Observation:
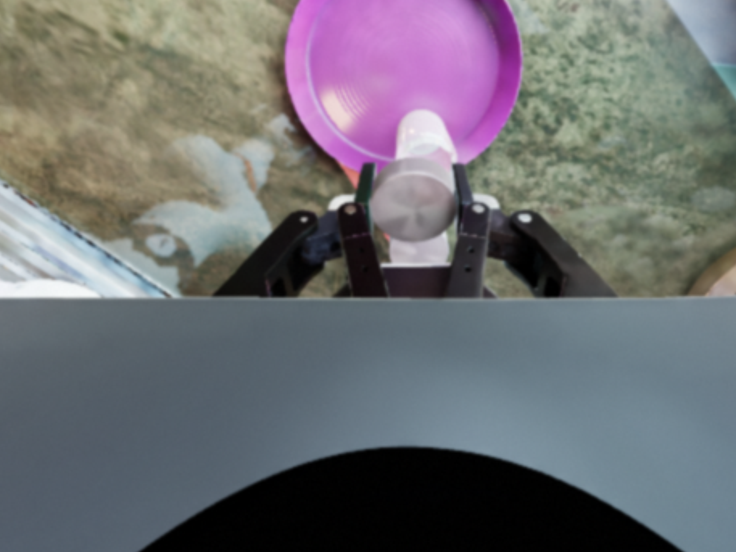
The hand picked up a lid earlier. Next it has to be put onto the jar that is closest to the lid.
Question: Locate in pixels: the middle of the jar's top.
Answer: (427, 168)
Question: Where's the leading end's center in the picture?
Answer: (413, 192)
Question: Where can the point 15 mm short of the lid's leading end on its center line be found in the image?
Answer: (413, 209)
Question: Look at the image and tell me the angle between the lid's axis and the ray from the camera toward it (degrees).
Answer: 35.0°
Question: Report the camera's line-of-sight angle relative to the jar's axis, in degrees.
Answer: 20.7°
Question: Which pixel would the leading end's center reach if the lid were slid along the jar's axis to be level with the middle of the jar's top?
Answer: (411, 161)
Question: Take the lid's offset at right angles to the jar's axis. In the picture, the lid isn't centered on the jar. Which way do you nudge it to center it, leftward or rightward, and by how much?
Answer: Rightward, 10 mm
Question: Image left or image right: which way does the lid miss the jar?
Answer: Image left
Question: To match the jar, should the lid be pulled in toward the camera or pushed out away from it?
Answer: Pushed out
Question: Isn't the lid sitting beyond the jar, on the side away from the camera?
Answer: No
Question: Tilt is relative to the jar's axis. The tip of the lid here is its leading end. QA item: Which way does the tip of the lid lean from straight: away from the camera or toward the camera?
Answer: The tip leans 10.7° toward the camera.
